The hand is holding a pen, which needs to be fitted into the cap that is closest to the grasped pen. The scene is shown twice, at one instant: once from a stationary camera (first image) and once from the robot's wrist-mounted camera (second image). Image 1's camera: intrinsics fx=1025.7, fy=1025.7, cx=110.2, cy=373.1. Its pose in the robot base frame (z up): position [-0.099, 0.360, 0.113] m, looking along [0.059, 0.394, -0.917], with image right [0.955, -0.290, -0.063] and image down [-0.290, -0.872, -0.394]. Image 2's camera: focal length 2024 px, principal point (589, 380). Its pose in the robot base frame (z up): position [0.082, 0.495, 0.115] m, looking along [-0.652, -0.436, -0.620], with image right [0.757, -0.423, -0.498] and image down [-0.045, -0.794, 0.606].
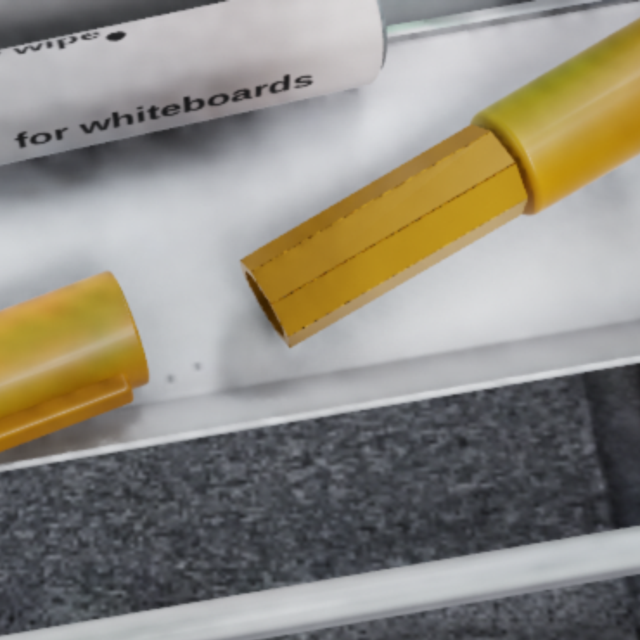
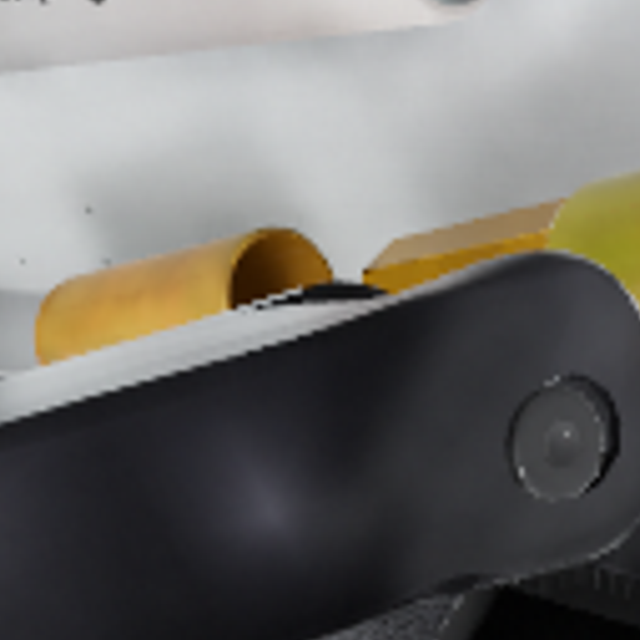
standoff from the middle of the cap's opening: 18.3 mm
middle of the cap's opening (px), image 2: (284, 300)
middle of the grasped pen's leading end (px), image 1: (264, 304)
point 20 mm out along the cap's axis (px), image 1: (266, 277)
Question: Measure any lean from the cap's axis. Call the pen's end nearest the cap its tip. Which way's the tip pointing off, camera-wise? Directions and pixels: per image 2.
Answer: Away from the camera.
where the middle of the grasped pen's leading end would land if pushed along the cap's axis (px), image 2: (303, 322)
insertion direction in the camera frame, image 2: [-0.73, 0.09, 0.67]
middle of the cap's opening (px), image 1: (129, 326)
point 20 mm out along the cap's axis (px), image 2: (407, 277)
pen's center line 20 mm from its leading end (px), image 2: (519, 283)
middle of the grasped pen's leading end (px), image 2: (415, 302)
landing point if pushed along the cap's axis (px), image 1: (138, 349)
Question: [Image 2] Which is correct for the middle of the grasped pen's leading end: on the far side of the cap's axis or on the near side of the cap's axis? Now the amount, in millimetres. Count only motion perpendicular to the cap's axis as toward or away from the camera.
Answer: 2.1 mm to the far side
